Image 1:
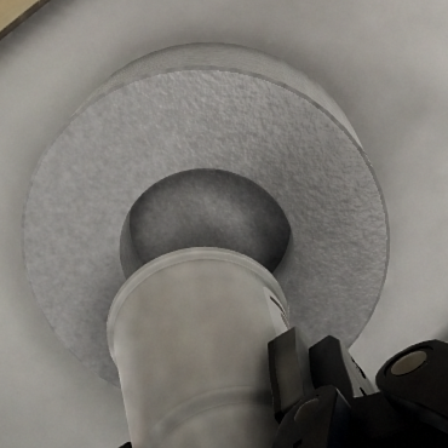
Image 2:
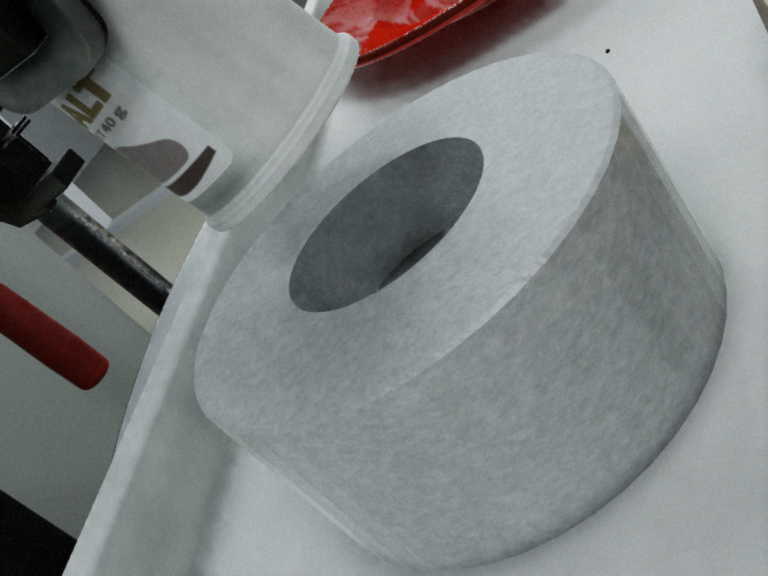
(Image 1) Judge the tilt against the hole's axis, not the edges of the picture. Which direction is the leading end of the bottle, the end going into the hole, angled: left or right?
left
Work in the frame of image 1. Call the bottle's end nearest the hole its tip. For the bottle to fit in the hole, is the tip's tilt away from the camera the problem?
No
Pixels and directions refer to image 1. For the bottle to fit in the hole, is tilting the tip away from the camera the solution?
Yes
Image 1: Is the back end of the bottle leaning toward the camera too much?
No
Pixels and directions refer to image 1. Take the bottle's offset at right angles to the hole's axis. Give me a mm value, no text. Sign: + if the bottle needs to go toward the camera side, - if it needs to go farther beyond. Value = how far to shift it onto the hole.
10.9
